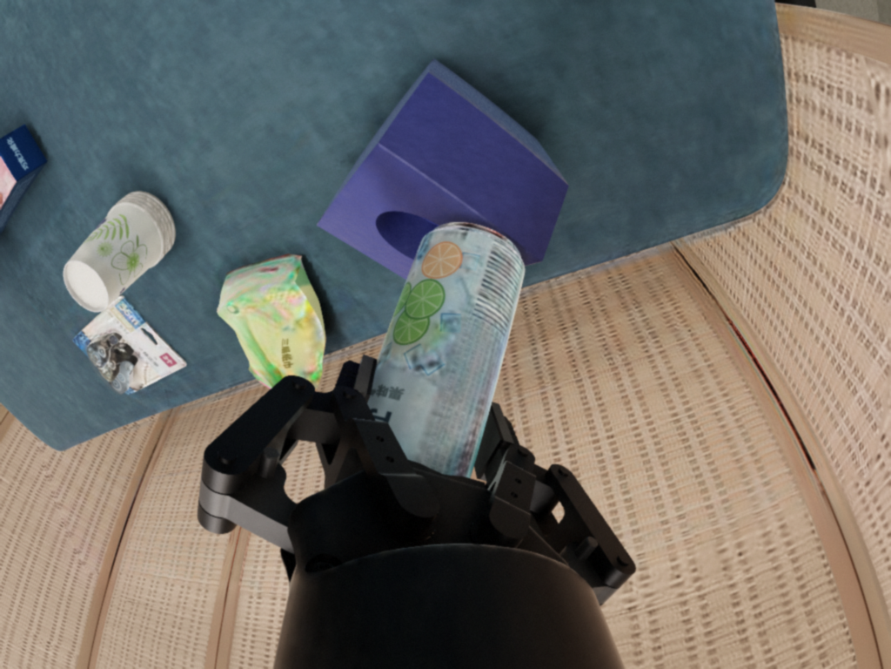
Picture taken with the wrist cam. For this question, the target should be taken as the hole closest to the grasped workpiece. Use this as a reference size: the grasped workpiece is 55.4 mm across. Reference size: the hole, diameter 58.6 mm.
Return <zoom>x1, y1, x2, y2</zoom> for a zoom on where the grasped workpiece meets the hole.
<zoom>230, 90, 670, 530</zoom>
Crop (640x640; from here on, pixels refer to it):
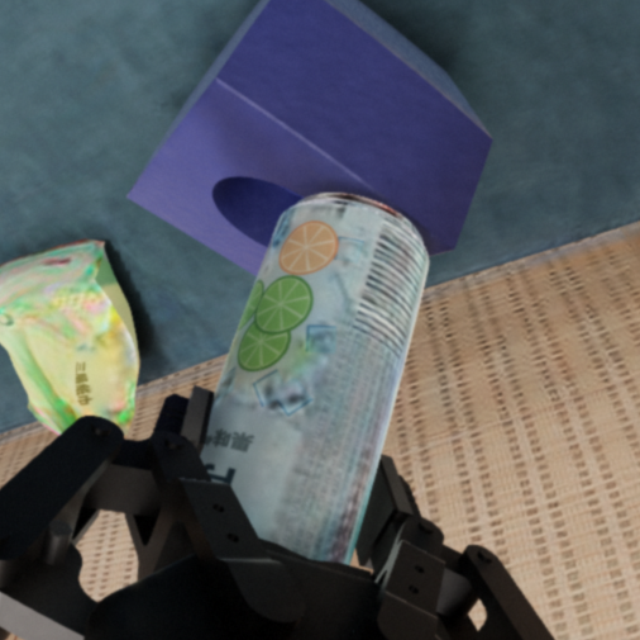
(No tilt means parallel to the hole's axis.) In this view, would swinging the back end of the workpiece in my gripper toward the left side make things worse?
No
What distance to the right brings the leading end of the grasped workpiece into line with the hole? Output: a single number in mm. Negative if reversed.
-28.5
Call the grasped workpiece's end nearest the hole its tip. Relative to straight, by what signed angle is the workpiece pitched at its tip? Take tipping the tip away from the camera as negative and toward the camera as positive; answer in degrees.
-5°
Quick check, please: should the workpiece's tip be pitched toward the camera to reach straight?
Yes
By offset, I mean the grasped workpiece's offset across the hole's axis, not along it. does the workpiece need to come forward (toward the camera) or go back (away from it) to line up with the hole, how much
back, 27.3 mm
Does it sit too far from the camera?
No.
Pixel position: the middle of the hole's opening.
(278, 222)
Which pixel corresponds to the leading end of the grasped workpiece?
(356, 234)
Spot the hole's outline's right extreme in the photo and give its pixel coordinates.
(344, 253)
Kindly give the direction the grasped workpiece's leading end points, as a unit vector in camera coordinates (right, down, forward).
[0.28, -0.90, 0.33]
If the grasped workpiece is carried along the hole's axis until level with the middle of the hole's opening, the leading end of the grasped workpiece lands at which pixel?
(360, 226)
